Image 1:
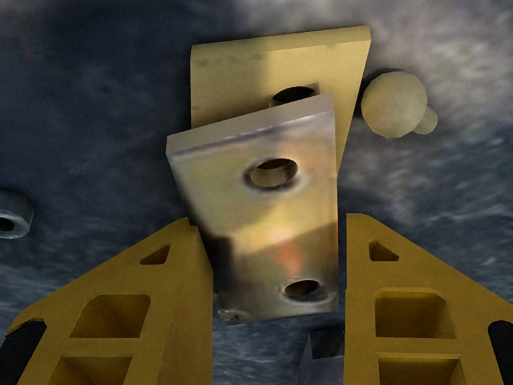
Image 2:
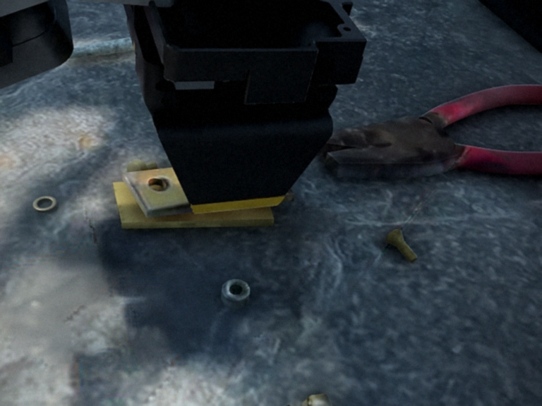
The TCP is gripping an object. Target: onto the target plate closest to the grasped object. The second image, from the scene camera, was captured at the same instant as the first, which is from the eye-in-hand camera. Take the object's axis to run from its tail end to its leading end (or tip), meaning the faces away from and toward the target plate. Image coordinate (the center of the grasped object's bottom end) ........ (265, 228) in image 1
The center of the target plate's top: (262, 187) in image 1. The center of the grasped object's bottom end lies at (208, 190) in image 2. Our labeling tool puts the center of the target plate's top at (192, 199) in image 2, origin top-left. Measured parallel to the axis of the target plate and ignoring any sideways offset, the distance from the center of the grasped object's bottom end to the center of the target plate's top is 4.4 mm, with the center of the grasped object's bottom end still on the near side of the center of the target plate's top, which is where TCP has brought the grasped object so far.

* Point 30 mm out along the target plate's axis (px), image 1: (264, 335)
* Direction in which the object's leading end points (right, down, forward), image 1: [-0.01, -0.80, 0.60]
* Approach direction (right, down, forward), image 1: [-0.01, -0.79, 0.62]
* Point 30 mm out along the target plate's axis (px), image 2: (192, 143)
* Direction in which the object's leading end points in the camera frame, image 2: [-0.11, 0.75, 0.65]
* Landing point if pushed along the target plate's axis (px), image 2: (208, 197)
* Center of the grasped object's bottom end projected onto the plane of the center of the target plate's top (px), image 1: (265, 210)
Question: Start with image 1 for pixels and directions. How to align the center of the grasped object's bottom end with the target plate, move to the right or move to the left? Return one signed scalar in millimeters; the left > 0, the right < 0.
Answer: 0
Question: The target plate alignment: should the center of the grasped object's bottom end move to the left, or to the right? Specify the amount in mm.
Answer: 0 mm
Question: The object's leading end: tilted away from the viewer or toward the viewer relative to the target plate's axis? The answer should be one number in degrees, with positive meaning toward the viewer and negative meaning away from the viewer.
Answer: +1.2
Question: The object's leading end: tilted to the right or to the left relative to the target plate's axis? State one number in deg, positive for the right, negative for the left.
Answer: -0.2
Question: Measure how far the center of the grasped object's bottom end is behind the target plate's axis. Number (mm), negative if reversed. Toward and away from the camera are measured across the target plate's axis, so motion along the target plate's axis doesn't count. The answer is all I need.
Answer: +7
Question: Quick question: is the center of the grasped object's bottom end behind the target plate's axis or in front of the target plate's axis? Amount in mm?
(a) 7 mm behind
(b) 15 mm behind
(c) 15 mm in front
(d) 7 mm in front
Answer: a
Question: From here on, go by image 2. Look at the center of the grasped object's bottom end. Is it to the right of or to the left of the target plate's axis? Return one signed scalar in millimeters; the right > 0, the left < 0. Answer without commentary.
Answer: +7
